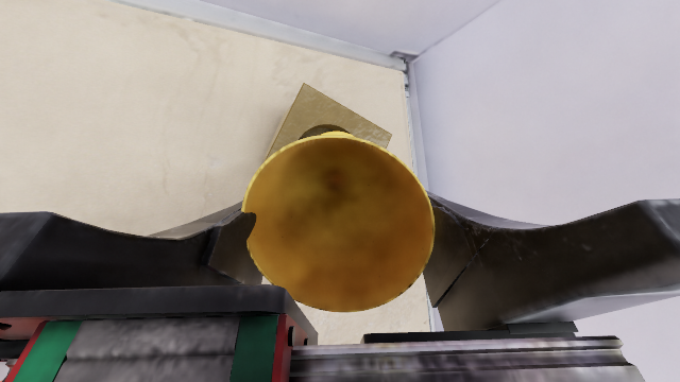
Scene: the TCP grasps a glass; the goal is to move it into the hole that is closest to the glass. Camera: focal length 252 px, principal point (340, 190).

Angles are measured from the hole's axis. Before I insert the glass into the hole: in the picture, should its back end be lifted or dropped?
Lifted

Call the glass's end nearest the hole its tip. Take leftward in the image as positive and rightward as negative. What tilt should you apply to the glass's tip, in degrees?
11°

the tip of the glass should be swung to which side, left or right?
left

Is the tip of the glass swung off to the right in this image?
Yes.

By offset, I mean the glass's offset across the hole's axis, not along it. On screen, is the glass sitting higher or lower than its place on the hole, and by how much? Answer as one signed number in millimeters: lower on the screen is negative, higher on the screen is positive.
-8.1 mm

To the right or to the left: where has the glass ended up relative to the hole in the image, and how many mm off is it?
To the right, 6.0 mm

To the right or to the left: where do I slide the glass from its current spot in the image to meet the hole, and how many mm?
To the left, 6.0 mm

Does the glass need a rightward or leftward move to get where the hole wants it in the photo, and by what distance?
Leftward, 6.0 mm
